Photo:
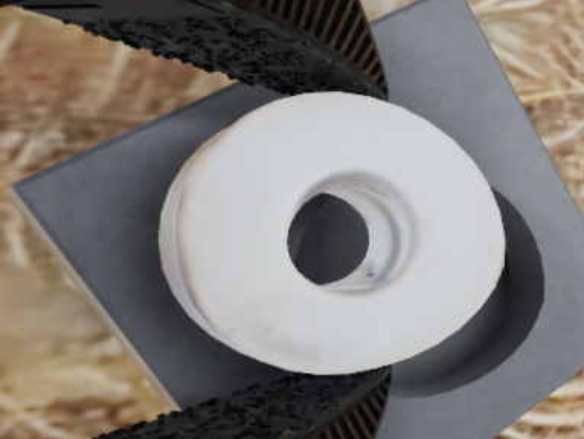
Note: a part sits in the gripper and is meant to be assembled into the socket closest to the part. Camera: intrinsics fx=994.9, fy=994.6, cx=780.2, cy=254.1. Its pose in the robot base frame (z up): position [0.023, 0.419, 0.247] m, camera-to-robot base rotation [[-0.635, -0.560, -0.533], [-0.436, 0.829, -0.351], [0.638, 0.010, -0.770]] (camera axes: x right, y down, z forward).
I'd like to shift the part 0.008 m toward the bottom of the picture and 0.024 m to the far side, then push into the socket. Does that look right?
Not yet. Swing the part's rear end 4° to the far side, pivoting on its leading end. Then make that move, and guide it straight in.
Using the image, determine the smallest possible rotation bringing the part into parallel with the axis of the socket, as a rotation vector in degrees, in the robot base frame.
[2, -3, 0]
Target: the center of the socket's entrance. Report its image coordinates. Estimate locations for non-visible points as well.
(428, 283)
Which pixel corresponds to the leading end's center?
(319, 240)
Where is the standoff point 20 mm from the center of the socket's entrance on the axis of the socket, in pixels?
(464, 286)
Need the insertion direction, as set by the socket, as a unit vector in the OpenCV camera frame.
[-0.64, -0.01, 0.77]
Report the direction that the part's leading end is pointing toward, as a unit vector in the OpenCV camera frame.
[-0.58, -0.01, 0.81]
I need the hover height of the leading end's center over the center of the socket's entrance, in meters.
0.005
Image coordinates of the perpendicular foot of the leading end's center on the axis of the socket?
(437, 284)
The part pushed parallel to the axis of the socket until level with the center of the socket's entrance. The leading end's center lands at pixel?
(312, 240)
